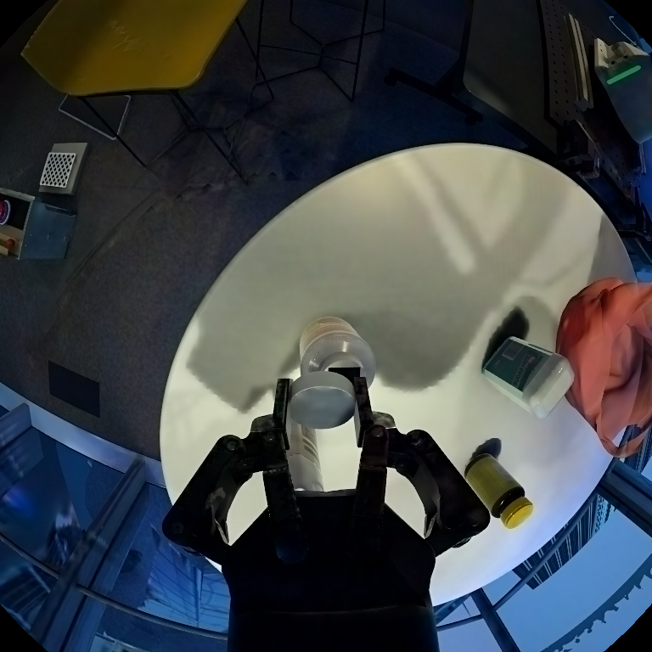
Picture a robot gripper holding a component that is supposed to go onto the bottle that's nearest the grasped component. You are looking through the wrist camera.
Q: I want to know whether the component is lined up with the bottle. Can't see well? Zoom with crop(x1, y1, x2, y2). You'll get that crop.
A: crop(230, 290, 400, 460)
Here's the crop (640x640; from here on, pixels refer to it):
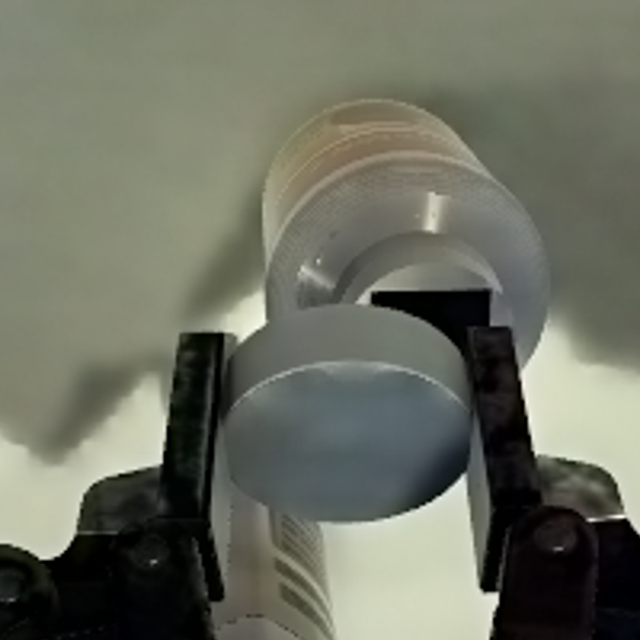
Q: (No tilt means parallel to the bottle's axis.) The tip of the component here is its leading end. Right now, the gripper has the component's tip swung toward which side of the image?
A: Right
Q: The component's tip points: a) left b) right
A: b
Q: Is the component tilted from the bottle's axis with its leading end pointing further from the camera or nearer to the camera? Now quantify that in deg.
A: nearer, 22 degrees
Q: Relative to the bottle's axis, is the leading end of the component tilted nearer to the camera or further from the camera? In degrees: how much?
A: nearer, 22 degrees
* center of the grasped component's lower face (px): (345, 392)
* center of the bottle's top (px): (429, 347)
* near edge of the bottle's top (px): (406, 265)
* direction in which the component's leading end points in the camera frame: [-0.04, -0.57, 0.82]
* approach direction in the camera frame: [-0.10, -0.21, 0.97]
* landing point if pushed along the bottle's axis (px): (337, 354)
